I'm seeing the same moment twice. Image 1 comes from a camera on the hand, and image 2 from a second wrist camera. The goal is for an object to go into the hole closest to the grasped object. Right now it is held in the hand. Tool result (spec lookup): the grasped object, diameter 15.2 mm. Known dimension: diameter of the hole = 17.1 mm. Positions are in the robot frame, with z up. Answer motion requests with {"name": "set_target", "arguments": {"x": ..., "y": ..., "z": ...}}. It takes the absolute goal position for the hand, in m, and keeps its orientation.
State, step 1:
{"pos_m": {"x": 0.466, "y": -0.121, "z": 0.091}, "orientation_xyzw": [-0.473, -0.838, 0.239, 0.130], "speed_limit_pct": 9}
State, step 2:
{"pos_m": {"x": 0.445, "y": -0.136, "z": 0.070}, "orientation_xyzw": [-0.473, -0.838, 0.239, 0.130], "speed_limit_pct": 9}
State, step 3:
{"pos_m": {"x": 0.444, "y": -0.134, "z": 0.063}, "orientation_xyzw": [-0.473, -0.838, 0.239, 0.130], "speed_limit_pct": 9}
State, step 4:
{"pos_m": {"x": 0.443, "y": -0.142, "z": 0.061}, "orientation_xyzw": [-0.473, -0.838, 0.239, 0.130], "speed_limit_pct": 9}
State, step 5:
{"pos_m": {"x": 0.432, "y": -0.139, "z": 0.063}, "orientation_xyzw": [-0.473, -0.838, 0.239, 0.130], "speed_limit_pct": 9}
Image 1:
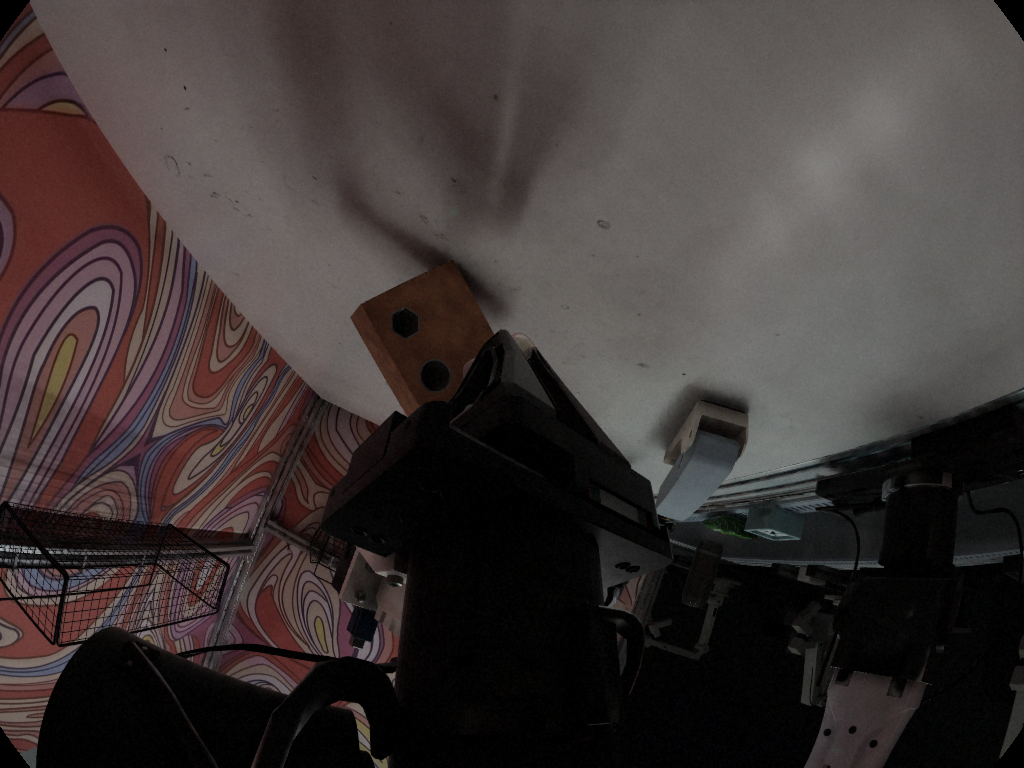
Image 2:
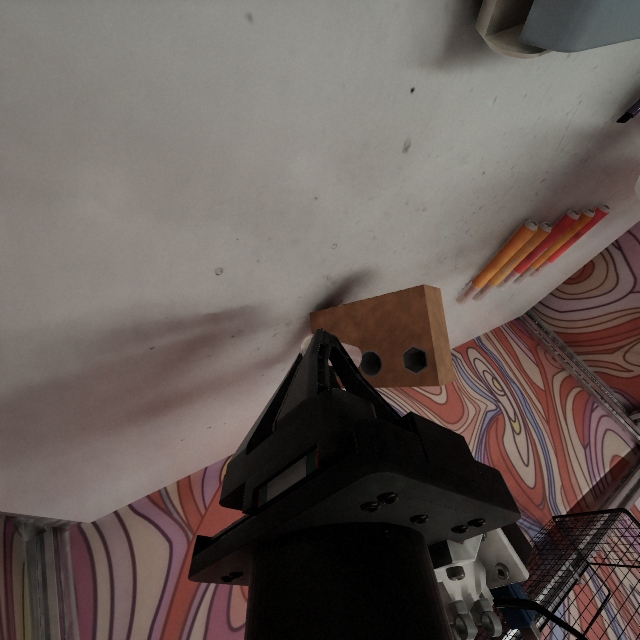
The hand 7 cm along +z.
{"name": "set_target", "arguments": {"x": 0.432, "y": -0.139, "z": 0.133}}
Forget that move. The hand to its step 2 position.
{"name": "set_target", "arguments": {"x": 0.445, "y": -0.136, "z": 0.070}}
